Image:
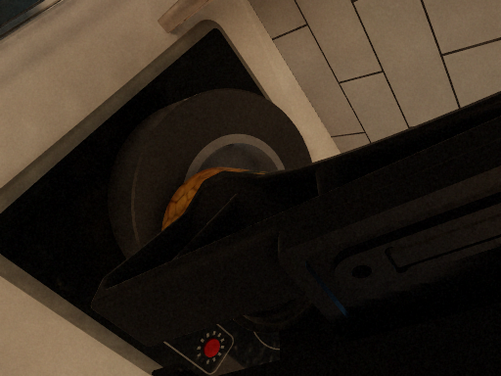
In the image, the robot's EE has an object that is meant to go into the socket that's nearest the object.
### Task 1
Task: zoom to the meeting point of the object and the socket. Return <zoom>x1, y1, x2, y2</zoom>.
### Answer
<zoom>40, 76, 340, 376</zoom>
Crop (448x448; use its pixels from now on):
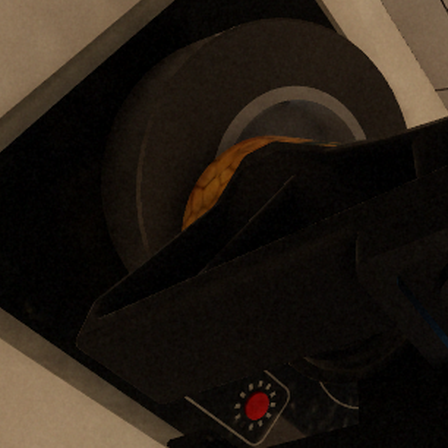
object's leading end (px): [267, 225]
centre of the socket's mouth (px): [301, 185]
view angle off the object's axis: 33°
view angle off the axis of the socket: 36°
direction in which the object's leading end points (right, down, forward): [-0.58, -0.11, 0.81]
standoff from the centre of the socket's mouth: 4.3 mm
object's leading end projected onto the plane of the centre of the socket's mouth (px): [261, 223]
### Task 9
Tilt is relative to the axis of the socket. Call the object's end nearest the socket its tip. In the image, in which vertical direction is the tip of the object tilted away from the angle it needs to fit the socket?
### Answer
Up
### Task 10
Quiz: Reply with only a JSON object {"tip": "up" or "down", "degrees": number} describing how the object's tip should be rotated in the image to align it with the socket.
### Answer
{"tip": "down", "degrees": 5}
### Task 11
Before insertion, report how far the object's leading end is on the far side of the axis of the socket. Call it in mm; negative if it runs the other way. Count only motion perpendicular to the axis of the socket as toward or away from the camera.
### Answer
-15.2
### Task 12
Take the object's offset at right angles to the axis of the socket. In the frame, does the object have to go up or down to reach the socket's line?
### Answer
It has to go up in the frame.
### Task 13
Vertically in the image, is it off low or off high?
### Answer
Low
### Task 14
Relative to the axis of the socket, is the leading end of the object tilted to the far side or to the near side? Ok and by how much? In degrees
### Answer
0°
